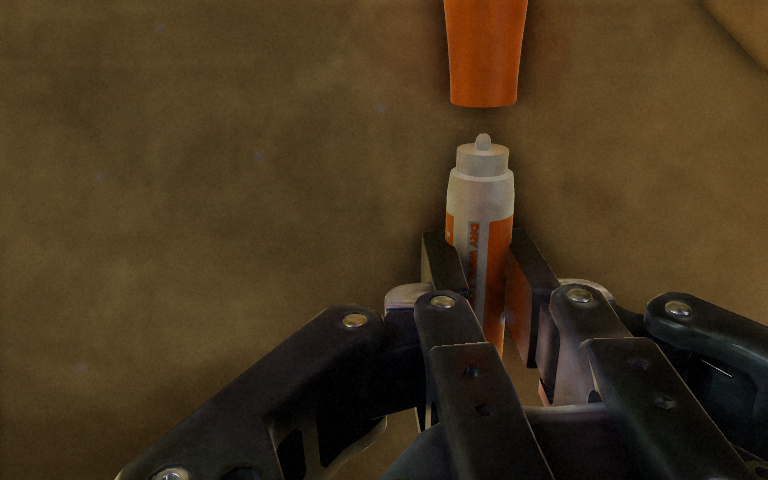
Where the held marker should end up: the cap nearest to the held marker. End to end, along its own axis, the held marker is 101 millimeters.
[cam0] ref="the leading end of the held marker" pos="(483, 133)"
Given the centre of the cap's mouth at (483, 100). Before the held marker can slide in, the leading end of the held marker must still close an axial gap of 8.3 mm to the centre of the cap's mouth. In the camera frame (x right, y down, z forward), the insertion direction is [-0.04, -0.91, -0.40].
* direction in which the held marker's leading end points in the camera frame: [-0.01, -0.92, -0.40]
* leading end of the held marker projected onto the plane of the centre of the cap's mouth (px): (484, 99)
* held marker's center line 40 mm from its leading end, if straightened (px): (480, 278)

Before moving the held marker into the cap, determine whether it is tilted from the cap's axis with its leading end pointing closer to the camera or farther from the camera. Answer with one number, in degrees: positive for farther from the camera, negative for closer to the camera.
1

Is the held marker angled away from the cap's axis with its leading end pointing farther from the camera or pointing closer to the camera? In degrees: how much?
farther, 1°

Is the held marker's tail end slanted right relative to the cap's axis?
no

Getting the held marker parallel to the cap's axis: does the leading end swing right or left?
left

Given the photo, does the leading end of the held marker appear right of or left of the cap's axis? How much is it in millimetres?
0 mm
